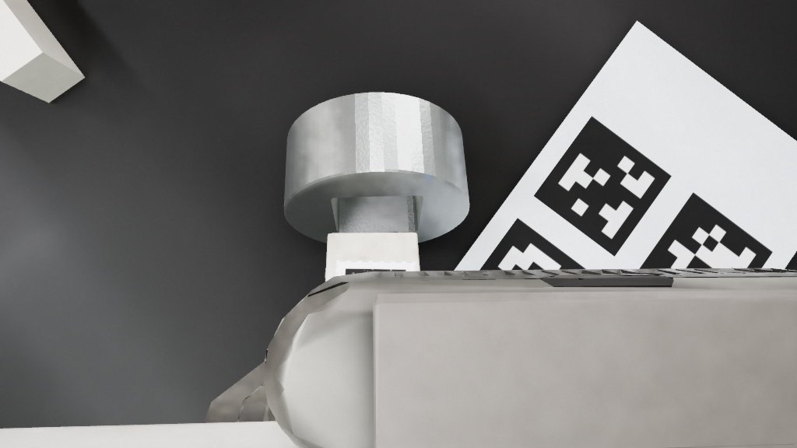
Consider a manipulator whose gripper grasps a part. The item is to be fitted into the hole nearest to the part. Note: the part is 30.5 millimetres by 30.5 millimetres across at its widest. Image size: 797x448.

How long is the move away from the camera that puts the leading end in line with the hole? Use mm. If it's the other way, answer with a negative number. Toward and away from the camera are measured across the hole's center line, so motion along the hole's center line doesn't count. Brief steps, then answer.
Leading end at (372,256), hole at (377,215)
Gap along the axis ≈ 18.7 mm
Pushed straight in, it lands at (371,209)
Its miss has a component of 7.0 px towards the camera
Scale that way ≈ 1.12 px/mm
Offset = 7.0 / 1.12 = 6.2 mm
So: 6.2
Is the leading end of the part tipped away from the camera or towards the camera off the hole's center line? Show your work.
Leading end at (372,256)
10 mm back along its center line: (372,280)
If it were straight, that would be at (373,283)
The difference has a component of 2.1 px towards the camera
At about 0.87 px/mm, that's 2.1 / 0.87 = 2.4 mm
Its back end leans asin(2.4 / 10) = 14° that way, so its leading end points away from the camera
So: Away
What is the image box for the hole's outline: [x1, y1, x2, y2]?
[330, 195, 423, 233]
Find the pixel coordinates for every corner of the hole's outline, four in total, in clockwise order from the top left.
(330,197), (423,195), (417,231), (337,233)
